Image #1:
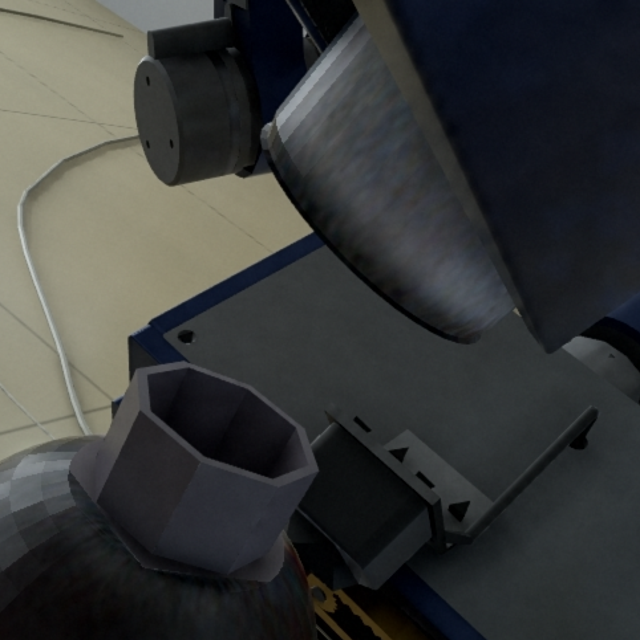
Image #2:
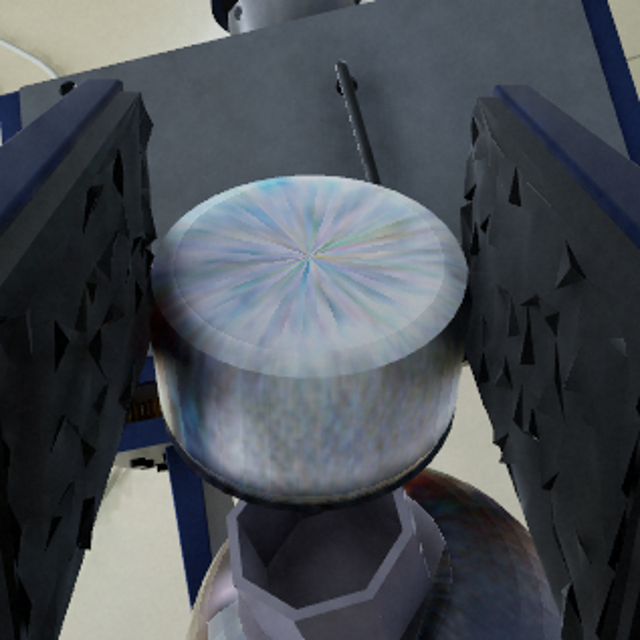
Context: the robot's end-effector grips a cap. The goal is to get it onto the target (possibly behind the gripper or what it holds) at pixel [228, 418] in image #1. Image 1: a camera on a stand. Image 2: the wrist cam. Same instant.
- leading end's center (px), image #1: (377, 230)
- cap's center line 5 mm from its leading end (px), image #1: (410, 195)
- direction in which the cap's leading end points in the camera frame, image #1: [-0.62, 0.58, 0.54]
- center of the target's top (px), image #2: (316, 523)
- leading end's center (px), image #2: (308, 387)
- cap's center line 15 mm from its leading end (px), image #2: (307, 282)
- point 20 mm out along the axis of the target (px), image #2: (277, 437)
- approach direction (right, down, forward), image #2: [0.23, 0.72, 0.66]
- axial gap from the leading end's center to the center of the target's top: 31 mm
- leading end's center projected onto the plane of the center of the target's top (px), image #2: (364, 530)
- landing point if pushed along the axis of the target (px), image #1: (250, 452)

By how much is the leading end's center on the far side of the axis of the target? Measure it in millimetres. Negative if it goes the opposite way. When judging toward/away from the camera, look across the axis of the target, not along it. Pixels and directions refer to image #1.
-5

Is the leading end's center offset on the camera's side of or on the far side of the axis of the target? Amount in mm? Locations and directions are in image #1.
camera's side, 5 mm

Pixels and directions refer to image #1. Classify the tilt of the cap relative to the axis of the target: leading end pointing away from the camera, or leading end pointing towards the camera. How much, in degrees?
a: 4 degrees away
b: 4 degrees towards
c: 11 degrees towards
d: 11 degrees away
a

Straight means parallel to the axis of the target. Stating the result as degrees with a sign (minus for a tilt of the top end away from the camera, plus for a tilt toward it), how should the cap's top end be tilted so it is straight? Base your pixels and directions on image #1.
-4°

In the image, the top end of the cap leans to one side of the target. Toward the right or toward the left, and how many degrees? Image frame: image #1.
Toward the right, 14°

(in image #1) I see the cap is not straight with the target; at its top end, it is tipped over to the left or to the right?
It is tipped to the right.

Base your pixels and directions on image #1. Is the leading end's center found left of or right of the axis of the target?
right

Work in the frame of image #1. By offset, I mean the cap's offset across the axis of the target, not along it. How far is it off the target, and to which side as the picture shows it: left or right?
4 mm to the right
